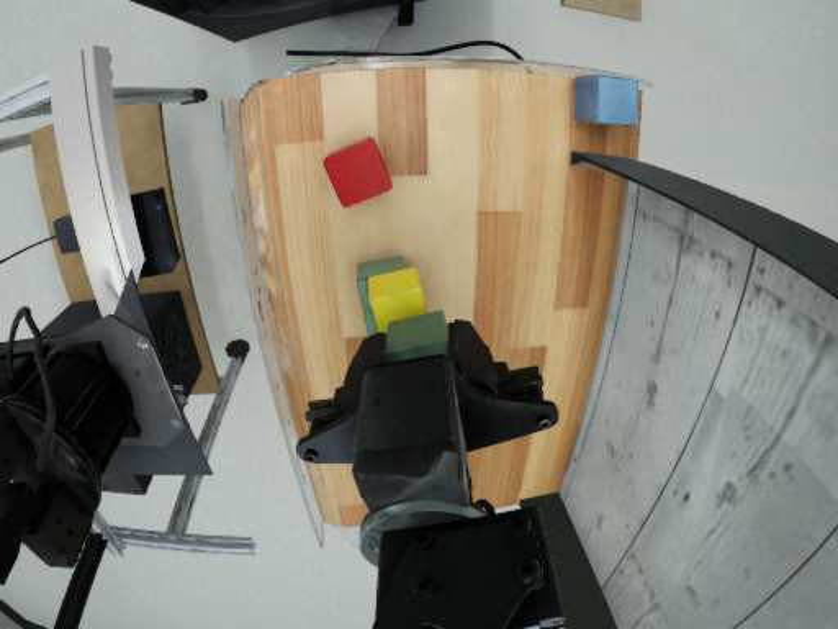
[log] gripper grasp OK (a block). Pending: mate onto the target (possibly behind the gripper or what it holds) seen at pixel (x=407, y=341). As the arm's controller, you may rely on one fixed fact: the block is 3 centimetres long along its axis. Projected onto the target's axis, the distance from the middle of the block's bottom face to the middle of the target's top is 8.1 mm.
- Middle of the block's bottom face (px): (422, 339)
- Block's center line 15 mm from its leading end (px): (422, 355)
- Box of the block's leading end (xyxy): [386, 308, 455, 367]
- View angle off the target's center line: 31.9 degrees
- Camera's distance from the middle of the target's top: 22.9 cm
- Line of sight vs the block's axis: 31.4 degrees
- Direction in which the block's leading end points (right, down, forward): [-0.01, -0.47, 0.88]
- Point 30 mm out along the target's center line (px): (413, 374)
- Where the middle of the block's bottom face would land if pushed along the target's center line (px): (420, 331)

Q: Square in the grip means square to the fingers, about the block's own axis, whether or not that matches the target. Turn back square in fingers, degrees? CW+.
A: +3.7°

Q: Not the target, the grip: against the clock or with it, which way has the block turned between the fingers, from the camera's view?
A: against

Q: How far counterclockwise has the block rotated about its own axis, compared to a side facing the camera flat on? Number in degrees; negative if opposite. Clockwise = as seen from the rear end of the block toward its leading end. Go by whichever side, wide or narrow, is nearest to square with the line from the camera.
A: +12.5

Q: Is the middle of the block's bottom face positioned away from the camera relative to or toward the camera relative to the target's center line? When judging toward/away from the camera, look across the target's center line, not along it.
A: Toward

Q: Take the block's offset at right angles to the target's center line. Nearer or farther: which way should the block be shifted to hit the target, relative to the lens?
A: Farther
